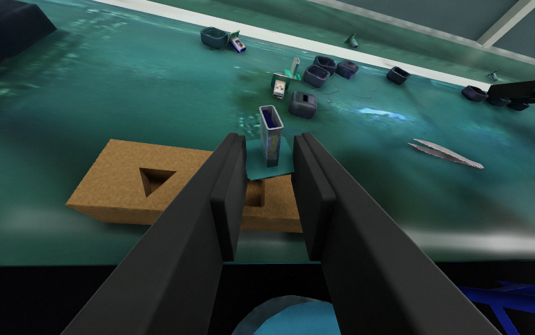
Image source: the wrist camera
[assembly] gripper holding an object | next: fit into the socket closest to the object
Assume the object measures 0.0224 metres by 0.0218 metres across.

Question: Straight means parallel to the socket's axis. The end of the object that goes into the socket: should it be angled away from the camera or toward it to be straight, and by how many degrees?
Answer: Away from the camera, 3°
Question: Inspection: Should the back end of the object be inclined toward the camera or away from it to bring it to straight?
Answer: The back end should be inclined 3° toward the camera.
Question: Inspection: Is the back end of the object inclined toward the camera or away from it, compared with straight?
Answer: The back end is inclined 3° away from the camera.
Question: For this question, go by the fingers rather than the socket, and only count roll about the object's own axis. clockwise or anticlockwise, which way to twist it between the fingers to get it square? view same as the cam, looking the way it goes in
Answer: clockwise
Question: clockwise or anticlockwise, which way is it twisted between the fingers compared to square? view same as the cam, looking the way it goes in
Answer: anticlockwise
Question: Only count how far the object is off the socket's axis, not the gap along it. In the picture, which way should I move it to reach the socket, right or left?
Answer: left
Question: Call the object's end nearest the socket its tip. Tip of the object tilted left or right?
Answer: Right
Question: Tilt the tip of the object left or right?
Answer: Left
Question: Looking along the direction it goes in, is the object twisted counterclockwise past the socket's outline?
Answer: Yes.
